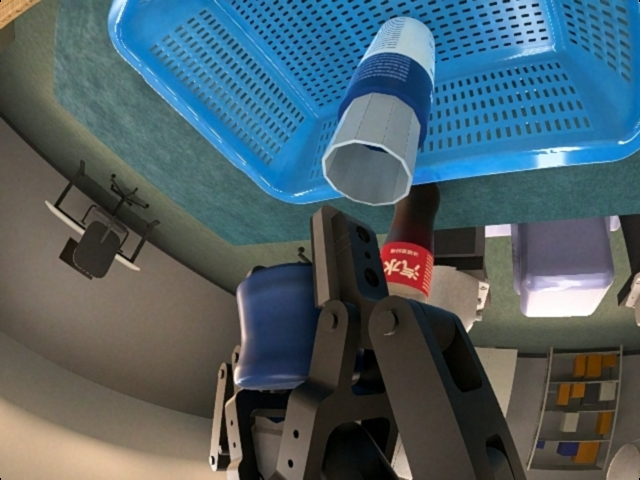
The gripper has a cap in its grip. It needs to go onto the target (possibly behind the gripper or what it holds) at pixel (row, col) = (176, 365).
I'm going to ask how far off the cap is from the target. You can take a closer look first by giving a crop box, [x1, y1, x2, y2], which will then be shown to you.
[170, 20, 550, 400]
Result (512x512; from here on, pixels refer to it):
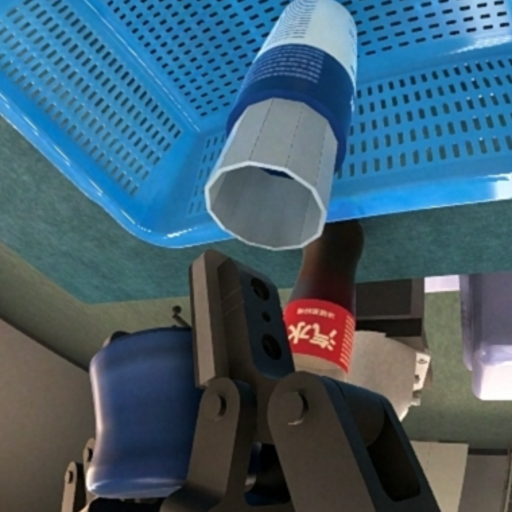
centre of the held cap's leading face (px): (166, 360)
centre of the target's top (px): (263, 211)
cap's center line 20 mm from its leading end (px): (173, 425)
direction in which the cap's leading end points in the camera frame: [-0.13, -0.83, 0.54]
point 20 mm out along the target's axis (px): (247, 262)
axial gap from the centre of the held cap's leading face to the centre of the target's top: 48.1 mm
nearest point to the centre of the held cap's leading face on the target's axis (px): (216, 355)
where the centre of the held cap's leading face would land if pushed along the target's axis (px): (216, 235)

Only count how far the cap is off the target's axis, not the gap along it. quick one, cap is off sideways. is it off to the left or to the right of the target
to the left

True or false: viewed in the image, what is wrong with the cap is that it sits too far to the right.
False

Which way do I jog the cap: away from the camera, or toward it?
toward

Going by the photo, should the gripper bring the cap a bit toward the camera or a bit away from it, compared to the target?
A bit toward the camera, 21.0 mm.

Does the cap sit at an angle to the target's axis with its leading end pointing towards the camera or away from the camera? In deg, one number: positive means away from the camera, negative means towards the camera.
+10

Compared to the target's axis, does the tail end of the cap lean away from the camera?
no

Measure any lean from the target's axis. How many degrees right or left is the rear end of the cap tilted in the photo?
25° right.

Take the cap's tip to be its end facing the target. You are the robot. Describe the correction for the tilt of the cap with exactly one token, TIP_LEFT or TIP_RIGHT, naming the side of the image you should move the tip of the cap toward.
TIP_RIGHT
